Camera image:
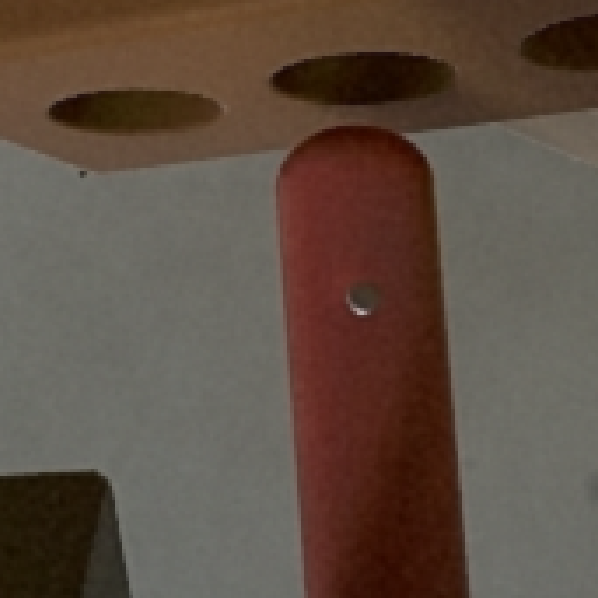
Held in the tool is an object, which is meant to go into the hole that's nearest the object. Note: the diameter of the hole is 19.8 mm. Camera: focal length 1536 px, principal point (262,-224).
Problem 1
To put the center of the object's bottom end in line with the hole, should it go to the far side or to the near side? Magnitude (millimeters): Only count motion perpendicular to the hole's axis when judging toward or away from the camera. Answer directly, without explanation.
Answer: 1.6 mm to the near side
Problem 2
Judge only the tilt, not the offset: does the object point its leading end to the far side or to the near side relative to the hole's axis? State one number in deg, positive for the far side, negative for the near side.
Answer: 1
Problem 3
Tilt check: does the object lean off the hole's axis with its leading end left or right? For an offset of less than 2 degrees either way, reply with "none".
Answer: none
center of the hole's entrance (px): (363,79)
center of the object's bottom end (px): (350,130)
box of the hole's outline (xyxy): [271, 52, 456, 103]
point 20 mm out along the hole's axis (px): (376,271)
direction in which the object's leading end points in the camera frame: [-0.05, -0.88, 0.47]
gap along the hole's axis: 5.1 mm
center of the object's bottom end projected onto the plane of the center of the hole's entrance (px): (347,84)
